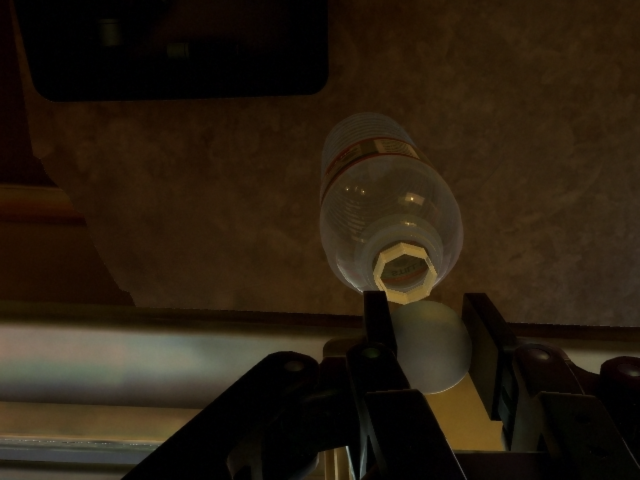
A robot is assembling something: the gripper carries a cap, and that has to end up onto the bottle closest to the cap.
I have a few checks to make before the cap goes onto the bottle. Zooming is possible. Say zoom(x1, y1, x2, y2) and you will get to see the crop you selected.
zoom(330, 220, 540, 430)
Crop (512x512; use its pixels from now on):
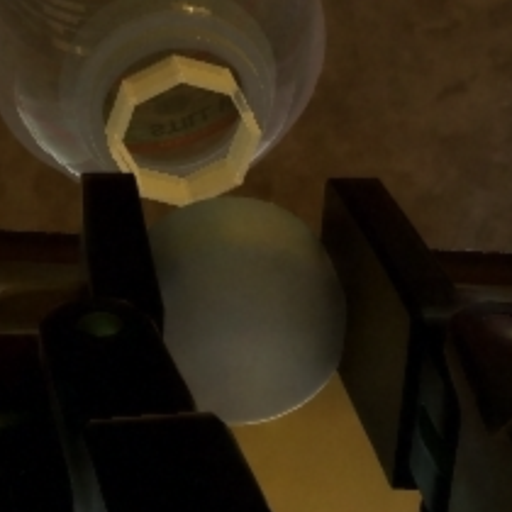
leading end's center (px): [225, 292]
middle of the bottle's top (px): [185, 142]
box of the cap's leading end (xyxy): [117, 195, 334, 385]
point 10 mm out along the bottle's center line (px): [195, 174]
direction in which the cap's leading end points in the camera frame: [0.03, -0.32, 0.95]
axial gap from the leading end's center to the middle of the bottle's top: 31 mm
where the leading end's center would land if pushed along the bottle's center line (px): [189, 179]
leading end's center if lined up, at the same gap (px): [221, 251]
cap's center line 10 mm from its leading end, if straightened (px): [239, 337]
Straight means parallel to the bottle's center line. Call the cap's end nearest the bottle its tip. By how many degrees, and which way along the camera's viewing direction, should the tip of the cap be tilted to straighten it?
4° toward the camera
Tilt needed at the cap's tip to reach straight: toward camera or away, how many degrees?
Toward, 4°
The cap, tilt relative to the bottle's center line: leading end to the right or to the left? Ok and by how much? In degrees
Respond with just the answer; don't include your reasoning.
0 deg
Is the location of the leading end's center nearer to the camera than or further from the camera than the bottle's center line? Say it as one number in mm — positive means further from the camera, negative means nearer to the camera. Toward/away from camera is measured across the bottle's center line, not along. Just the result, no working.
6
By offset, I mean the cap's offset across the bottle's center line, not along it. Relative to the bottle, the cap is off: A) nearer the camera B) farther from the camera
B
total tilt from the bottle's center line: 4 deg
